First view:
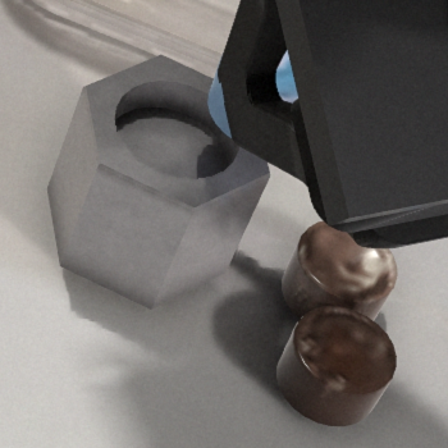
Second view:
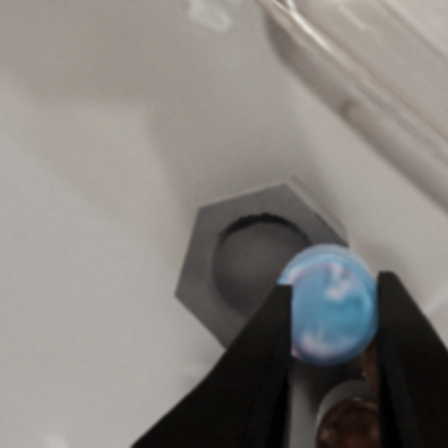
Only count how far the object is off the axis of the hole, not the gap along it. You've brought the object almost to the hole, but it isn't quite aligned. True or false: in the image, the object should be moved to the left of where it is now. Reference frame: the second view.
True
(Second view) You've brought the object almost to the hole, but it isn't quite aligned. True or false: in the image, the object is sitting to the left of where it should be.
False
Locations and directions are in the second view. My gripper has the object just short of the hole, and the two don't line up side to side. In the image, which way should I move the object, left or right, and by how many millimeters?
Left, 13 mm
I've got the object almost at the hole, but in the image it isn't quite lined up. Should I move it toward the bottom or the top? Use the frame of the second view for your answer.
top
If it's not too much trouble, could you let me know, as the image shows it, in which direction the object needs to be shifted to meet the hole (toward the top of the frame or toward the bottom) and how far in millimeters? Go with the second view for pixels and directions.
Toward the top of the frame, 3 mm
